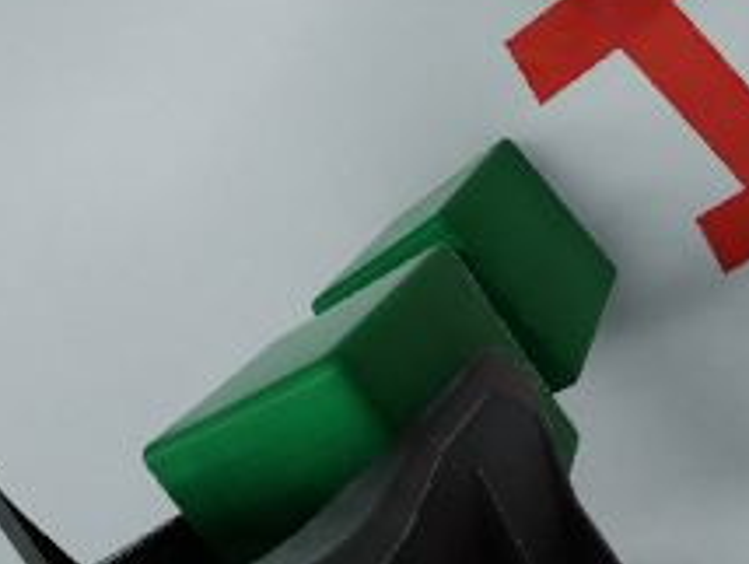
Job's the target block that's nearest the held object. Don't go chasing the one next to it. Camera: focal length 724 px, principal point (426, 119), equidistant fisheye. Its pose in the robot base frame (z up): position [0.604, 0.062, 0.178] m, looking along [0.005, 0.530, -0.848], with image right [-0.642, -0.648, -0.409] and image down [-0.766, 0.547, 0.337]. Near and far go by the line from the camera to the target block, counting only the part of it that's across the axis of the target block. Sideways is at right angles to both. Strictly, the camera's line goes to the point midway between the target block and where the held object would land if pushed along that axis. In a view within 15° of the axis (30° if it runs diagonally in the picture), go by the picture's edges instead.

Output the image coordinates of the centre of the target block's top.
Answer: (433, 348)
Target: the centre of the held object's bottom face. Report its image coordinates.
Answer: (422, 389)
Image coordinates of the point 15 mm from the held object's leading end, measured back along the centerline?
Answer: (395, 426)
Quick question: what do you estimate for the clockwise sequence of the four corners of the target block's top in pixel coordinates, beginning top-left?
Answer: (305, 309), (434, 218), (579, 386), (432, 448)
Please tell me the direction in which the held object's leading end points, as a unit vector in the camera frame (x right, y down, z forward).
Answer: [0.34, -0.17, 0.93]
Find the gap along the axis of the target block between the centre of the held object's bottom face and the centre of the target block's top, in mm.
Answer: 17.5 mm
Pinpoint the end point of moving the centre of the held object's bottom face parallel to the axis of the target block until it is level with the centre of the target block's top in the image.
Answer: (454, 341)
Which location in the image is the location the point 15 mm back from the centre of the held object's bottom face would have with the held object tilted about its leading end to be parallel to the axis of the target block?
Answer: (389, 435)
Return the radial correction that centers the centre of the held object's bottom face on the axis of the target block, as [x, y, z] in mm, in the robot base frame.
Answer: [0.9, 6.3, 0.0]
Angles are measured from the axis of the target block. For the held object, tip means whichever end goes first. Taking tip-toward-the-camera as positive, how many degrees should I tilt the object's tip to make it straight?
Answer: 12 degrees
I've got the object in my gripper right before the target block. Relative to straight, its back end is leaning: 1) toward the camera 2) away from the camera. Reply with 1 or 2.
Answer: 1
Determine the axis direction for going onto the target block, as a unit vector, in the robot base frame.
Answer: [0.00, 0.00, -1.00]
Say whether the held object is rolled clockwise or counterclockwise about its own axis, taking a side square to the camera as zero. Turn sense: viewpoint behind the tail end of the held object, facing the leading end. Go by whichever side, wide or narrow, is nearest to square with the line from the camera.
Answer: clockwise
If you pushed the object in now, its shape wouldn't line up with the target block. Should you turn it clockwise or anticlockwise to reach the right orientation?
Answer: Turn it anticlockwise.
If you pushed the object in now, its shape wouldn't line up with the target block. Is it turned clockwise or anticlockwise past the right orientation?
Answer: It's turned clockwise past it.
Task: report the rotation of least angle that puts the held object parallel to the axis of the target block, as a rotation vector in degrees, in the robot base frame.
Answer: [-11, -5, 0]
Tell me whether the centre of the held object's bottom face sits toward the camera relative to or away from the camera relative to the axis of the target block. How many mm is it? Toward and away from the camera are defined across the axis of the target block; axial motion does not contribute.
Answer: toward, 5.6 mm
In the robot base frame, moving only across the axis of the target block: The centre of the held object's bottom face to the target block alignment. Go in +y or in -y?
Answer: +y
